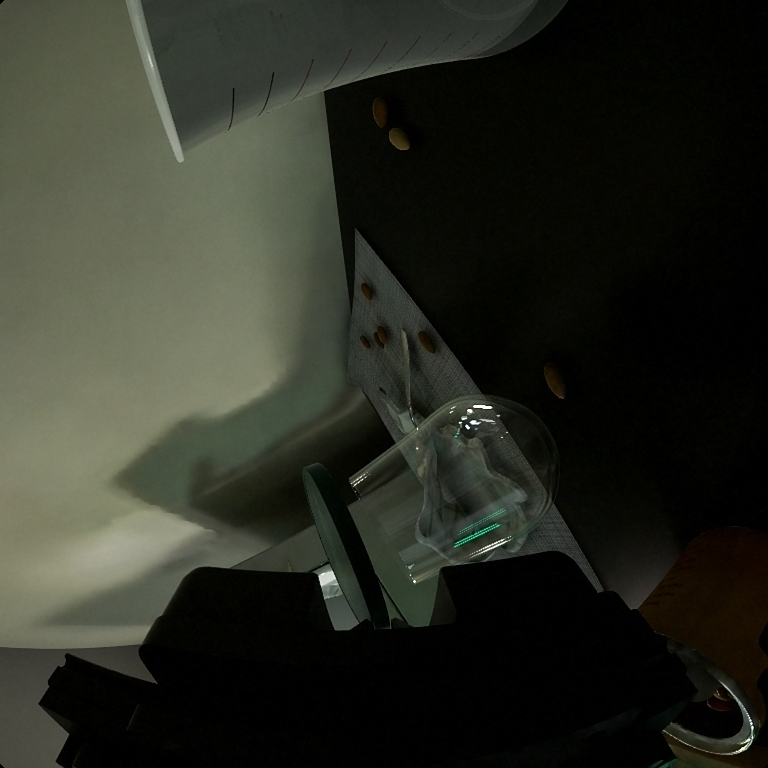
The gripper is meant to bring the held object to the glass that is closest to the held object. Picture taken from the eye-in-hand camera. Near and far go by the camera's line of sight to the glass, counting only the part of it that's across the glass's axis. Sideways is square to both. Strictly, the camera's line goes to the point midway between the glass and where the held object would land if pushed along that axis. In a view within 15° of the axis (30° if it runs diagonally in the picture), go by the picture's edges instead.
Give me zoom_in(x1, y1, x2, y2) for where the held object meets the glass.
zoom_in(200, 360, 550, 710)
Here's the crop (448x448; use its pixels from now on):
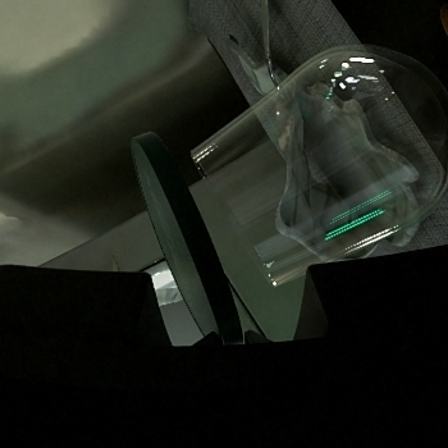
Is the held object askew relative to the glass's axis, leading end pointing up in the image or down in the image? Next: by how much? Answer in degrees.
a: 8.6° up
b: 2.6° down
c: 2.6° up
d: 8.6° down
d
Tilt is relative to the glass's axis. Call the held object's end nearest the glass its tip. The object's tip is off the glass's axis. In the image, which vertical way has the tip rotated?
Down
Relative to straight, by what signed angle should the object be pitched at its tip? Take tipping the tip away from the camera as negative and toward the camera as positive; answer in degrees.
+10.9°
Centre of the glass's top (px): (230, 220)
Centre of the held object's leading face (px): (189, 243)
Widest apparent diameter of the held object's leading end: 238 px
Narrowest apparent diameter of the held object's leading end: 35 px
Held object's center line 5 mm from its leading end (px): (177, 248)
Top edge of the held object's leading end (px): (147, 136)
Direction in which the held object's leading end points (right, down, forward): [0.90, -0.25, 0.37]
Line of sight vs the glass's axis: 87.4°
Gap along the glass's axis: 18.6 mm
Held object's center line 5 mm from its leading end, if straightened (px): (177, 250)
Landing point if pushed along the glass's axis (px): (233, 218)
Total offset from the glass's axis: 30.8 mm
